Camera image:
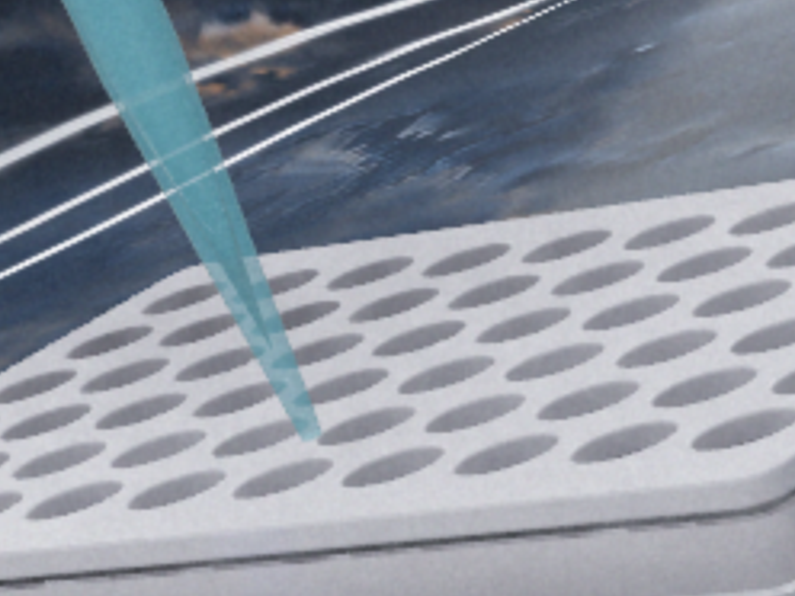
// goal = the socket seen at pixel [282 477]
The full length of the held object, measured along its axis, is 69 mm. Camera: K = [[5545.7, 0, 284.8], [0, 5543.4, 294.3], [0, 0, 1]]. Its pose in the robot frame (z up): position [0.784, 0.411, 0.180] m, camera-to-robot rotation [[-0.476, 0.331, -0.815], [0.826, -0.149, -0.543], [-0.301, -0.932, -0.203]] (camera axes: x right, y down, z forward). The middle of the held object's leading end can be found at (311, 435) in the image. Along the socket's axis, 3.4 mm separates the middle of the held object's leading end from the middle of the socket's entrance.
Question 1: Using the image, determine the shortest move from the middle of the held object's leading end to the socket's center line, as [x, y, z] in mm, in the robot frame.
[-2.0, -5.0, 0.0]
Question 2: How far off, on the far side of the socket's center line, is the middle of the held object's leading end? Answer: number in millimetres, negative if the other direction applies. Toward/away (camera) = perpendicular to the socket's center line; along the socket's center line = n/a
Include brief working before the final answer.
Leading end at (311, 435), socket at (282, 477)
Gap along the axis ≈ 3.4 mm
Pushed straight in, it lands at (325, 478)
Its miss has a component of 14.4 px to the near side
Scale that way ≈ 3.22 px/mm
Offset = 14.4 / 3.22 = 4.5 mm
Answer: -4.5
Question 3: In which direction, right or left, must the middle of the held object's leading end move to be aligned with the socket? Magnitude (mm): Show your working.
Leading end at (311, 435), socket at (282, 477)
Gap along the axis ≈ 3.4 mm
Pushed straight in, it lands at (325, 478)
Its miss has a component of 40.9 px right
Scale that way ≈ 13.72 px/mm
Offset = 40.9 / 13.72 = 3.0 mm
Answer: Left, 3.0 mm
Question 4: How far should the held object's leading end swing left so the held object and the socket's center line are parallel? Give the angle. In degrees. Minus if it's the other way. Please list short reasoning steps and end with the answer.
Leading end at (311, 435)
30 mm back along its center line: (148, 76)
If it were straight, that would be at (185, 46)
The difference has a component of 44.6 px left
At about 14.11 px/mm, that's 44.6 / 14.11 = 3.2 mm
Its upper end leans asin(3.2 / 30) = 6° that way, so its leading end points right
Answer: 6
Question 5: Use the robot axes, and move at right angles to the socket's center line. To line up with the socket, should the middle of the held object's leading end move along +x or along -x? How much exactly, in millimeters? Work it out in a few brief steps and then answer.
Move right ≈ -3.0 mm, along [-0.56, 0.83, 0.00]
Move to the far side ≈ 4.5 mm, along [-0.83, -0.56, 0.00]
x: -3.0 × -0.56 + 4.5 × -0.83 = -2.1 mm
Answer: -x, 2.1 mm
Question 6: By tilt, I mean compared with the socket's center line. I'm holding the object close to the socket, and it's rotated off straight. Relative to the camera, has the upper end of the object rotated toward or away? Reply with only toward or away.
toward
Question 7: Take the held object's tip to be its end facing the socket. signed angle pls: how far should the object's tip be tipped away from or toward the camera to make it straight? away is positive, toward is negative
-9°
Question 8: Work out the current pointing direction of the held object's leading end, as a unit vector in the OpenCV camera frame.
[0.39, 0.85, 0.35]
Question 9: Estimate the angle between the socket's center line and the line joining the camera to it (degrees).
77 degrees
